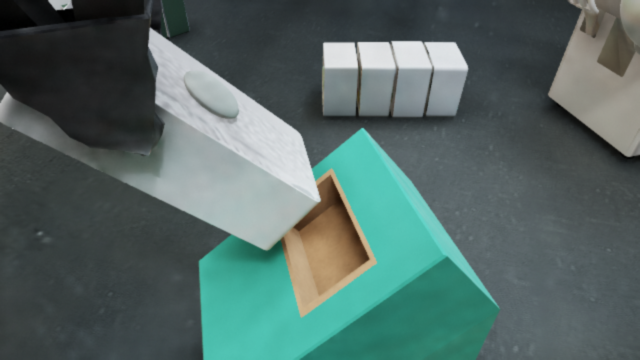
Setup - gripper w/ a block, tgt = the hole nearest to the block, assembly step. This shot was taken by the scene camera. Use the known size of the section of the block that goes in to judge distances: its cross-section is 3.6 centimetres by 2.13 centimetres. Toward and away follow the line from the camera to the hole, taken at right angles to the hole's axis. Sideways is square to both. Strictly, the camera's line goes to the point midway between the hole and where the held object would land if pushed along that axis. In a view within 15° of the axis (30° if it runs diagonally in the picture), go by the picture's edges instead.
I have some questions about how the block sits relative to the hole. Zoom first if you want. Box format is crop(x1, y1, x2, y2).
crop(130, 20, 470, 360)
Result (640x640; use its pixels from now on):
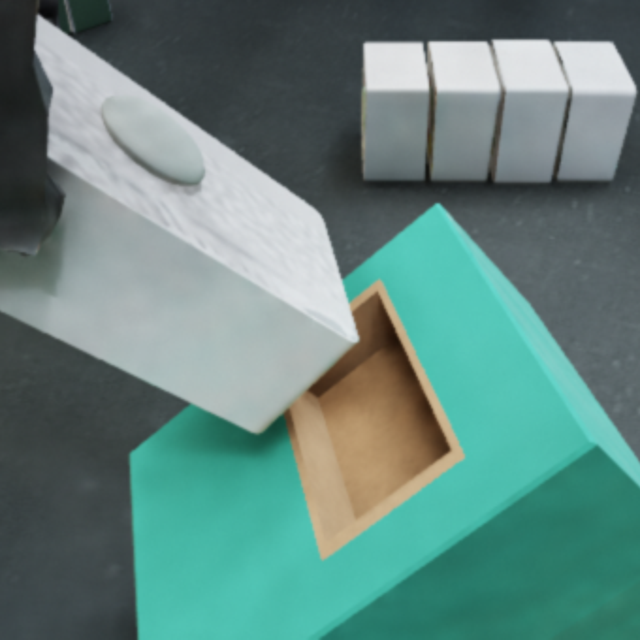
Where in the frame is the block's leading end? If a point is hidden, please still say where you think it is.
x=296, y=318
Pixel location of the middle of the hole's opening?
x=354, y=404
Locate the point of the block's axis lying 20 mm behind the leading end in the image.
x=193, y=256
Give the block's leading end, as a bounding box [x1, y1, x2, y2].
[245, 215, 361, 438]
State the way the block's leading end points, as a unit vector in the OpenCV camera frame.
[0.71, 0.46, 0.52]
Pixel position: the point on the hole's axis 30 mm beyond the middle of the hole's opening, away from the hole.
x=215, y=298
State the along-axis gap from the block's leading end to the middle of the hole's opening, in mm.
9 mm
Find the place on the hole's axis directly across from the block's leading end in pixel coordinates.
x=318, y=377
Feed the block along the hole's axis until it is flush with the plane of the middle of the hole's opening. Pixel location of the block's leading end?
x=329, y=345
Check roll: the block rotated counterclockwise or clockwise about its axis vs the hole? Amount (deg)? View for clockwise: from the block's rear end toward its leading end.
clockwise, 3 deg
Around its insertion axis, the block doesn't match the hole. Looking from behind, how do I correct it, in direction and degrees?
Counter-clockwise by 3°
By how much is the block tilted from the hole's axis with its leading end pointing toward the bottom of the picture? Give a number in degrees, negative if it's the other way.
-7
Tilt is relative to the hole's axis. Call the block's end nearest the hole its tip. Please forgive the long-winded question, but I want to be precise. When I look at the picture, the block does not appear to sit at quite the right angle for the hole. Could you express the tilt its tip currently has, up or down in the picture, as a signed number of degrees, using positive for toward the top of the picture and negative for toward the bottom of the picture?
+7°
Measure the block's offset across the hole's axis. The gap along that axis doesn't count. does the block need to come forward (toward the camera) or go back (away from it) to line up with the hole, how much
forward, 14 mm
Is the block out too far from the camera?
Yes
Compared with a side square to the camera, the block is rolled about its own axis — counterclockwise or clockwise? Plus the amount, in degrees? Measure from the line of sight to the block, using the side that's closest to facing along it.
clockwise, 27 deg
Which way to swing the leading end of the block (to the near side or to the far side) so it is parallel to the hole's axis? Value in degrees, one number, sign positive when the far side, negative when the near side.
5
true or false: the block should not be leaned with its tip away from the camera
false
